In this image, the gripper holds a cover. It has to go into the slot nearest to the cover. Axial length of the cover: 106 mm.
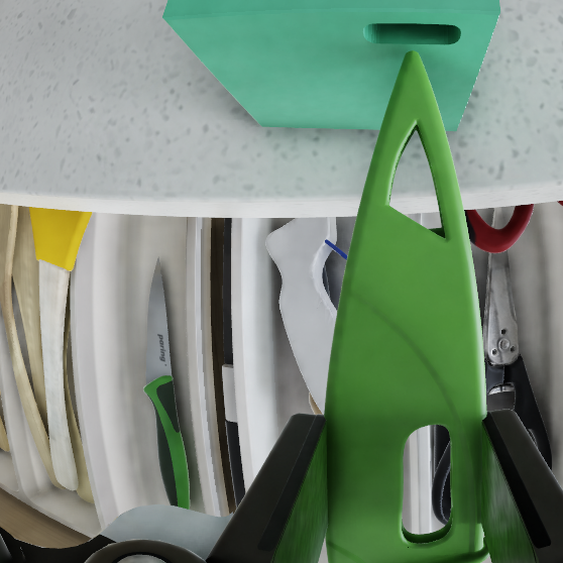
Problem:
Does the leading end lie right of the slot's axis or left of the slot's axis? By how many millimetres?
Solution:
Right, 0.1 mm

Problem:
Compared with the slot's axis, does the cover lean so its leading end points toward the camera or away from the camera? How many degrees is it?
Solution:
Toward, 3 deg

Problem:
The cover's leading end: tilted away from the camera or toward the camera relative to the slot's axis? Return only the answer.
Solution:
Toward

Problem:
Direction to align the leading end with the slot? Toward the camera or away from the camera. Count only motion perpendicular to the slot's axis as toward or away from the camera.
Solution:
Toward

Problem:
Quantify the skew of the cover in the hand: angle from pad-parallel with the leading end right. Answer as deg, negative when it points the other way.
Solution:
5

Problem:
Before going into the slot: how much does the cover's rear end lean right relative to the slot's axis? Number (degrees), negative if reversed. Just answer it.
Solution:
0
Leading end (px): (412, 55)
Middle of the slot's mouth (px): (412, 34)
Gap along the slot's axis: 1.3 mm
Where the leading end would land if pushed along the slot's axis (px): (412, 49)
